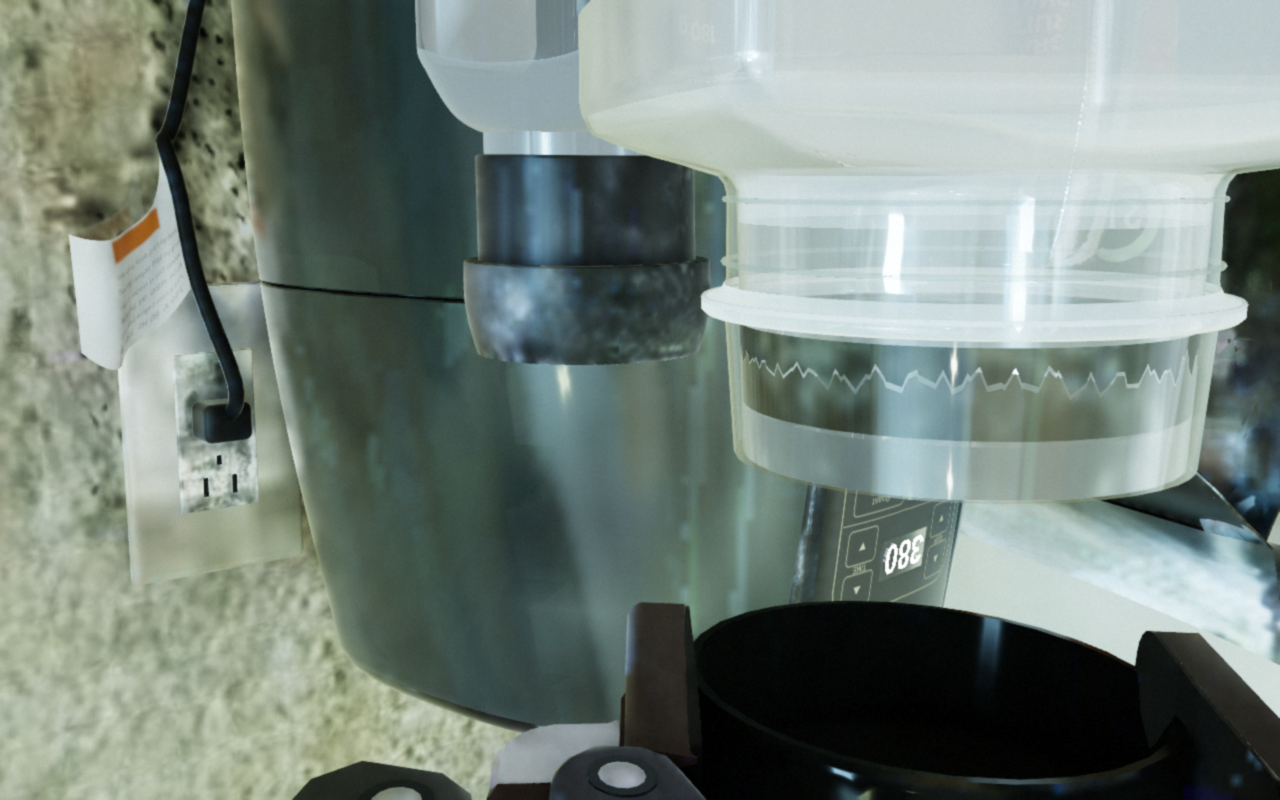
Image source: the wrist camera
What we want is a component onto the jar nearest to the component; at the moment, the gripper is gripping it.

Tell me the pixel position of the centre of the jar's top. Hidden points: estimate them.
[958, 452]
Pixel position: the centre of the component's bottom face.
[928, 677]
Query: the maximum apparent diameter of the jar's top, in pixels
465 px
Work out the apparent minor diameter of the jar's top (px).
88 px
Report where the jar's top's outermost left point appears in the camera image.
[733, 443]
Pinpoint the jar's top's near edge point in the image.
[958, 503]
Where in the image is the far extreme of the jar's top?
[957, 414]
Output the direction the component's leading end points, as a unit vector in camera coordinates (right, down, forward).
[0.06, -0.98, -0.17]
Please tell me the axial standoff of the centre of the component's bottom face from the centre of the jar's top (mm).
25 mm
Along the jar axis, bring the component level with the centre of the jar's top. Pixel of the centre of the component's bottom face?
[935, 453]
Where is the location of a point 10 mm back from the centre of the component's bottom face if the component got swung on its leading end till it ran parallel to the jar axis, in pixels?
[926, 762]
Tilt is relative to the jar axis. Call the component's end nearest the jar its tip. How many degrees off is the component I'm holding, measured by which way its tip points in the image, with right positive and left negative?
3.8°
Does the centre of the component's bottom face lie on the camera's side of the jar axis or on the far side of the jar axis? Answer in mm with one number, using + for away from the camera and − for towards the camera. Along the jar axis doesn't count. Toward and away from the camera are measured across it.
-1
